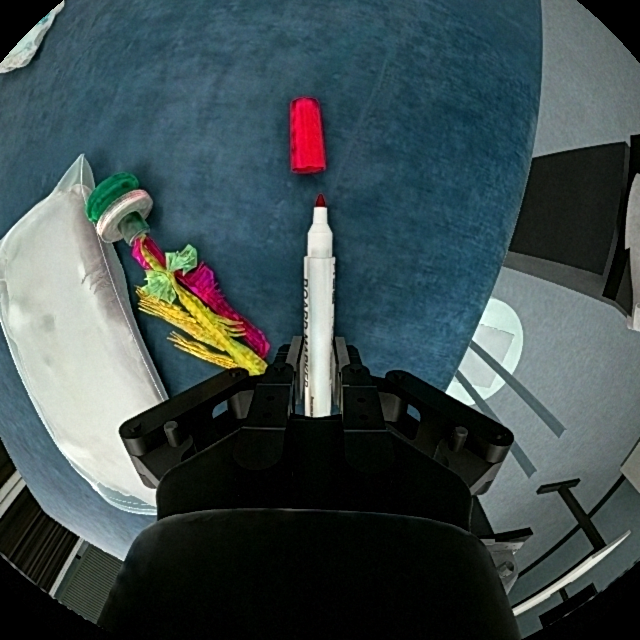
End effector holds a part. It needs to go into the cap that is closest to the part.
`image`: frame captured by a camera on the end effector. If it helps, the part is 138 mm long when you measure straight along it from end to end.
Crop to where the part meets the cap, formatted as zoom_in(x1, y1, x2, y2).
zoom_in(240, 130, 370, 260)
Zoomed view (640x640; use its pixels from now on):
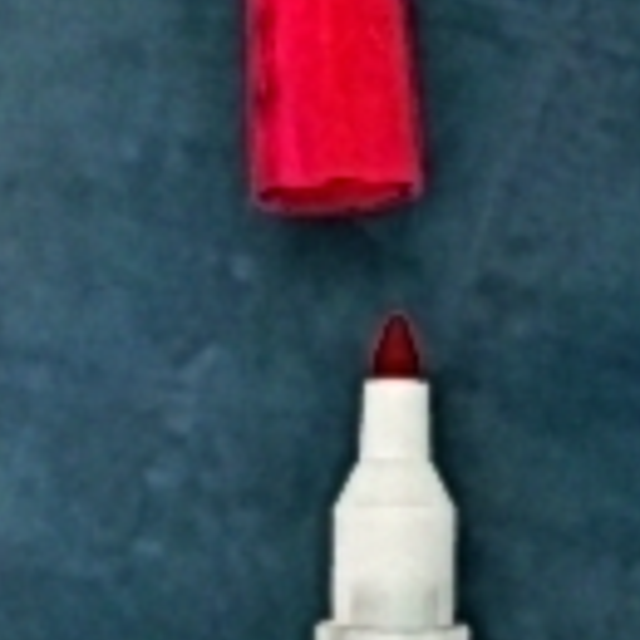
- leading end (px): (397, 316)
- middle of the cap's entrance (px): (338, 195)
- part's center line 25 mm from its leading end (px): (393, 557)
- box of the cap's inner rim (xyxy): [275, 182, 400, 207]
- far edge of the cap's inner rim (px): (339, 207)
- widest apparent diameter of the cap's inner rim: 125 px
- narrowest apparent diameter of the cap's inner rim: 24 px
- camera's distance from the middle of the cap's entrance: 14.9 cm
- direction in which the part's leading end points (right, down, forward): [0.01, -0.95, -0.30]

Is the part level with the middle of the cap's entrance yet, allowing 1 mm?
no
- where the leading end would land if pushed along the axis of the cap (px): (389, 189)
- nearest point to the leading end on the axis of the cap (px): (346, 321)

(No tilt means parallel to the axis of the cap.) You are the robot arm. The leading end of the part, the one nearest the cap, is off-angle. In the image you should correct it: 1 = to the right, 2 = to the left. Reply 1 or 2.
2

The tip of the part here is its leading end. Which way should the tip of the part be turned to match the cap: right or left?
Left

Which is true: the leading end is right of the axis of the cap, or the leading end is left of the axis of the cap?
right

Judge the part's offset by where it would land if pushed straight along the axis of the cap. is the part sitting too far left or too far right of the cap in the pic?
too far right

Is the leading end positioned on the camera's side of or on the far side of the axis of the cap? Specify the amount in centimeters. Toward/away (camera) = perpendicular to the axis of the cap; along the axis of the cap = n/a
Unclear from this view: probably between 1.00 cm to the camera's side and 0.10 cm to the far side. I'd look again from closer, or from another side.
